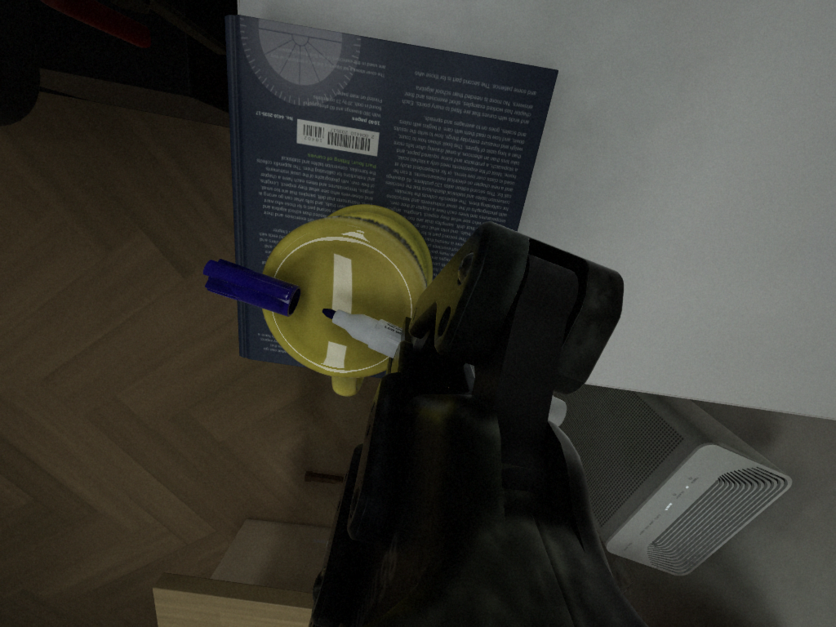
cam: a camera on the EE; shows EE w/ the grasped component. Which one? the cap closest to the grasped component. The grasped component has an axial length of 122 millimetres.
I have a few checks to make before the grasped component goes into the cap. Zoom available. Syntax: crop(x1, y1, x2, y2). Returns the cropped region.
crop(260, 230, 400, 370)
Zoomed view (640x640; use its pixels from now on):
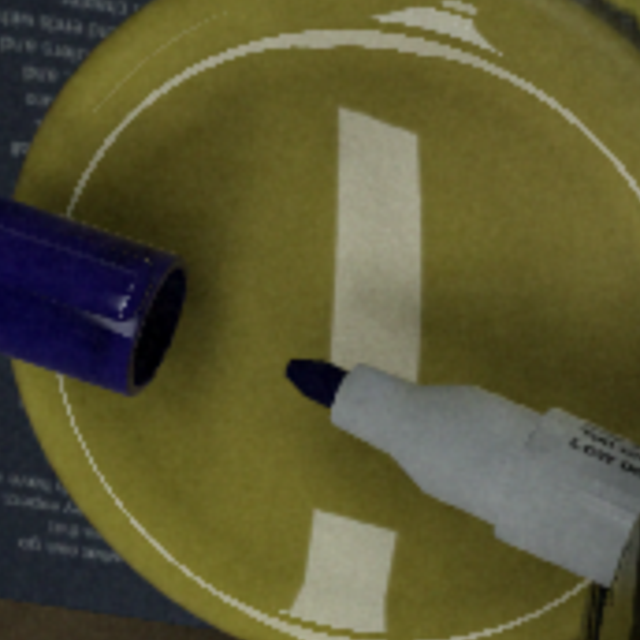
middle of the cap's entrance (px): (159, 327)
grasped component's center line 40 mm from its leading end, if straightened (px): (638, 484)
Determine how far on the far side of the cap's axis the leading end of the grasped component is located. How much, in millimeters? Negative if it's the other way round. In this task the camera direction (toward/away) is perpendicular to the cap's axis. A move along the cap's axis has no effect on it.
1.6
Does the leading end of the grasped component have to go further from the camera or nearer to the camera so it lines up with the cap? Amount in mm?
nearer, 1.6 mm
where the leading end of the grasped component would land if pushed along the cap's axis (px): (164, 325)
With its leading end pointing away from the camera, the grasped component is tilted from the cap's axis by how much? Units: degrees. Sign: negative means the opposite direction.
11.4
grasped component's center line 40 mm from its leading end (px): (625, 516)
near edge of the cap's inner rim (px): (143, 322)
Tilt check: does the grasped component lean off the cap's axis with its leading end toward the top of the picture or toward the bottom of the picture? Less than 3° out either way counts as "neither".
up
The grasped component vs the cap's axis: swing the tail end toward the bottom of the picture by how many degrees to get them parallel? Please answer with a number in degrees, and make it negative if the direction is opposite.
-5.2
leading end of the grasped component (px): (285, 366)
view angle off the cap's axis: 76.5°
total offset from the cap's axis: 1.7 mm
